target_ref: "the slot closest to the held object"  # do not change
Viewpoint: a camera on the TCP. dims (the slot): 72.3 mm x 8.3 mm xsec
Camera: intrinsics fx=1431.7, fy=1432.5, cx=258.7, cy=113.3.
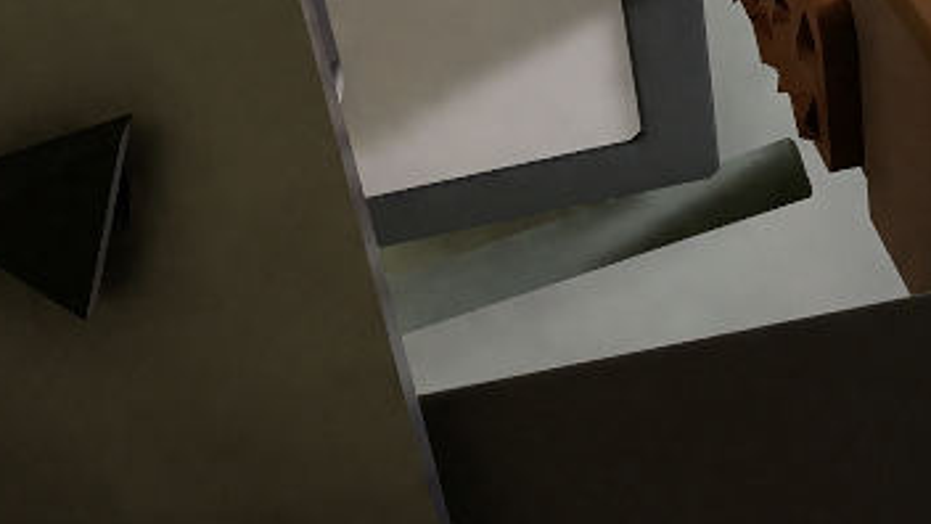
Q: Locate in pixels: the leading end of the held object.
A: (368, 240)

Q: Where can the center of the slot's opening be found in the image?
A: (440, 290)

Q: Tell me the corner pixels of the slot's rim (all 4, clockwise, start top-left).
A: (145, 365), (793, 135), (814, 196), (134, 425)

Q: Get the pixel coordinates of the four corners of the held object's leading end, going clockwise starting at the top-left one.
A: (55, 295), (707, 155), (715, 179), (53, 319)

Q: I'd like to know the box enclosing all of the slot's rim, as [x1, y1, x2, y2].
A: [134, 135, 814, 425]

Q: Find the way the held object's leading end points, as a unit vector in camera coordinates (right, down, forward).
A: [0.28, 0.68, 0.68]

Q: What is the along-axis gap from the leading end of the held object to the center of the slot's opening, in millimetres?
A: 8.7 mm

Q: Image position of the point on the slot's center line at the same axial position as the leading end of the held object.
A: (400, 233)

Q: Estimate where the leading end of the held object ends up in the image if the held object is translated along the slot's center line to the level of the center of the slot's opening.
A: (409, 296)

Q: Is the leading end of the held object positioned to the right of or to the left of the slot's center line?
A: left

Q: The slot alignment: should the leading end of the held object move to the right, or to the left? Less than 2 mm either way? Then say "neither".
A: right

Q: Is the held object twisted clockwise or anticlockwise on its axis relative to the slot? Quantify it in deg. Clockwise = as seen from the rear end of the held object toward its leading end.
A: anticlockwise, 3 degrees

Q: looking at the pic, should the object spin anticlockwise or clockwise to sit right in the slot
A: clockwise

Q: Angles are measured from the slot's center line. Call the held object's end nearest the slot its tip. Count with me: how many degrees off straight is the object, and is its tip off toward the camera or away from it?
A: 12 degrees, away from the camera.

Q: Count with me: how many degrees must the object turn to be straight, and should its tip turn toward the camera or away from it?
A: 12 degrees, toward the camera.

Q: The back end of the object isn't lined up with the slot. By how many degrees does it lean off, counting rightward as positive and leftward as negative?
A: +10°

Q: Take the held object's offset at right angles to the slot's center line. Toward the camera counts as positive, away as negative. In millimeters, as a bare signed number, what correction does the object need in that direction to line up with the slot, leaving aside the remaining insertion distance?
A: 2.1

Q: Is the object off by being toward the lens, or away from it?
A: Away from the lens, 2.1 mm.

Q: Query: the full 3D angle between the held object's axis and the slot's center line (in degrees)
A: 16 degrees
